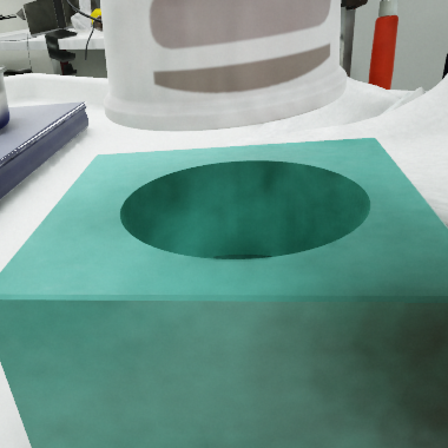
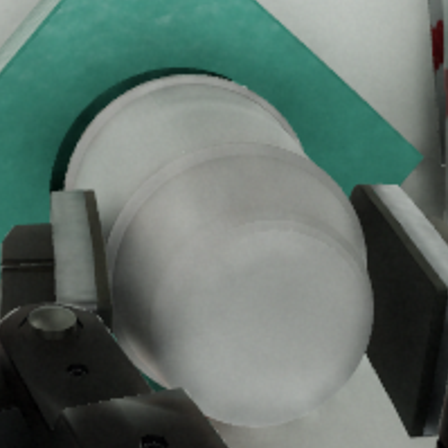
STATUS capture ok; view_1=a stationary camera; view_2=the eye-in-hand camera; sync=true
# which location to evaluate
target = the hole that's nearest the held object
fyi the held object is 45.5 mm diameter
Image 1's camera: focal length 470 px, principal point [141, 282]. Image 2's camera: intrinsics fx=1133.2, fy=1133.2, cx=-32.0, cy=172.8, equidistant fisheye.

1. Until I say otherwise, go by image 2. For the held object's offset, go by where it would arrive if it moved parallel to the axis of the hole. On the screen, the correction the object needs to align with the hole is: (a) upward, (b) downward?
(b) downward

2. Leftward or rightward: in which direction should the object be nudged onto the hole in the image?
Rightward
